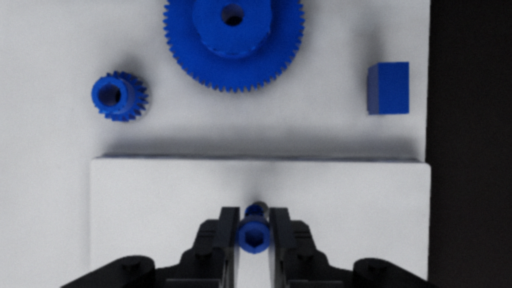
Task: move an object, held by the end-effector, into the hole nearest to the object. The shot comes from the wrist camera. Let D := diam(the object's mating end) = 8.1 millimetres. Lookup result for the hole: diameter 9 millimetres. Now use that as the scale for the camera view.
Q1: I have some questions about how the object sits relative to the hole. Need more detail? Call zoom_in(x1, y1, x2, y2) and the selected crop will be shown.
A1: zoom_in(220, 160, 320, 260)
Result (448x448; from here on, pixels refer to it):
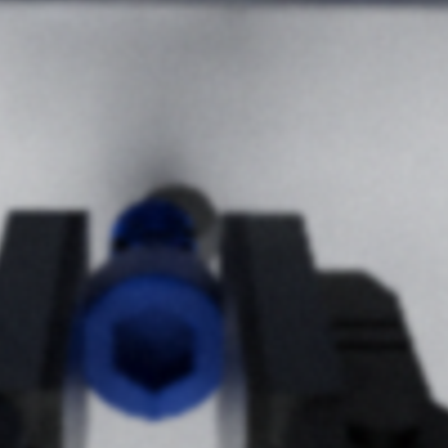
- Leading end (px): (152, 237)
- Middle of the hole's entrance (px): (176, 231)
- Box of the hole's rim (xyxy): [131, 185, 222, 276]
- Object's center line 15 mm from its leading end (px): (153, 292)
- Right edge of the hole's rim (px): (222, 231)
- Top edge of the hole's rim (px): (176, 185)
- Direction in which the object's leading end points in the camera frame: [-0.01, -0.16, 0.99]

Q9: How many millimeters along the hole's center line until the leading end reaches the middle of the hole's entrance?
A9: Hard to tell when looking along the axis: roughly 0 to 11 mm. A side view would settle it.
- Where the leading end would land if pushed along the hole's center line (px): (152, 231)

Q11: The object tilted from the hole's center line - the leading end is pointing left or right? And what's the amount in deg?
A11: 1° left

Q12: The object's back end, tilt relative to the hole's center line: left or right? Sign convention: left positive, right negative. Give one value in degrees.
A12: -1

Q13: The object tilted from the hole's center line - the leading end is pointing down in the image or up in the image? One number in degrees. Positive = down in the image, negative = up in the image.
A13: -7

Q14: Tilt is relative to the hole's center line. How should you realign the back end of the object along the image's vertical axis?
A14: Tilt it up
